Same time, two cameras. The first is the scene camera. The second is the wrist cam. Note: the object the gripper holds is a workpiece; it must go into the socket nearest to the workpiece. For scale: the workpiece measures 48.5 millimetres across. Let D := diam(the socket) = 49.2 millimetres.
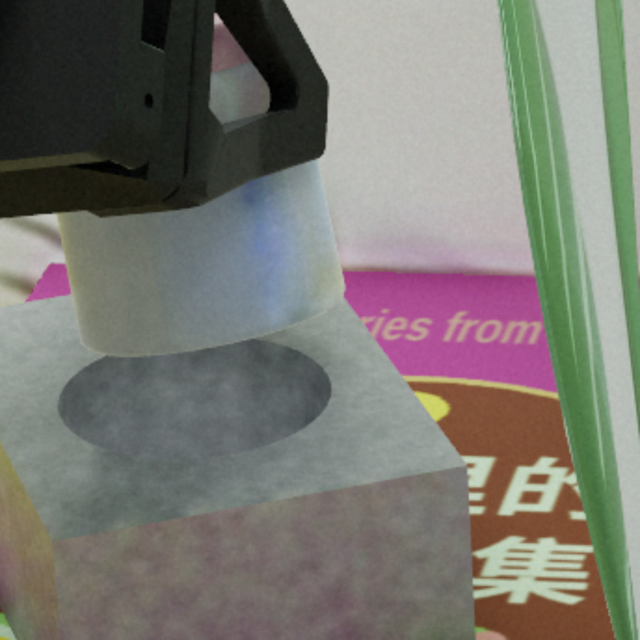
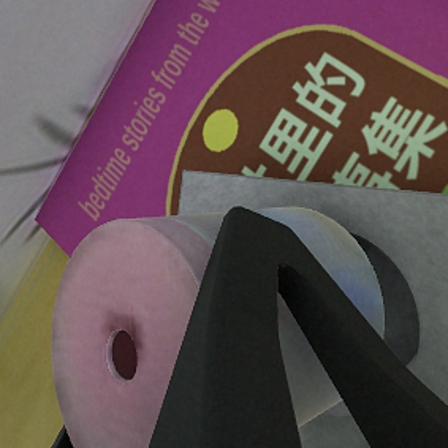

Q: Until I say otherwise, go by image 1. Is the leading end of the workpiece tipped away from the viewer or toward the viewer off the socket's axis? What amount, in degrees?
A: 14.1° toward
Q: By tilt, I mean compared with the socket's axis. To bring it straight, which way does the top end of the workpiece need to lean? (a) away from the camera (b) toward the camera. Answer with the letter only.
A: b
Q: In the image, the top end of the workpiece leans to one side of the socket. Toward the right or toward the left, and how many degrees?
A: Toward the left, 7.0°
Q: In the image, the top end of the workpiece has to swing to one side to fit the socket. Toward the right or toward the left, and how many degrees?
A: Toward the right, 7.0°
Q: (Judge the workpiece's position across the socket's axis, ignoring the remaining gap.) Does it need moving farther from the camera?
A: No.
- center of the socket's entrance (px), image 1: (194, 395)
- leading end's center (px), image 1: (213, 321)
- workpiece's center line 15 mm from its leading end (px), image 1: (197, 240)
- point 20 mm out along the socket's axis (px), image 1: (186, 295)
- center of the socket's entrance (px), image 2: (325, 318)
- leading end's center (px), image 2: (298, 301)
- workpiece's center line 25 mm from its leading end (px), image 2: (235, 320)
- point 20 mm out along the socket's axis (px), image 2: (303, 334)
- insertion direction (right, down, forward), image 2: [0.40, 0.15, 0.90]
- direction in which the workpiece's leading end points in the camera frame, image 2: [0.63, 0.09, 0.77]
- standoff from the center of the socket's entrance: 12 mm
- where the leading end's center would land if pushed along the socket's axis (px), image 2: (311, 294)
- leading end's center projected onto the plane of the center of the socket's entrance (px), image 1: (218, 379)
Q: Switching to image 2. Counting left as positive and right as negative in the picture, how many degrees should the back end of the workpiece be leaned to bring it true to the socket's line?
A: -15.6°
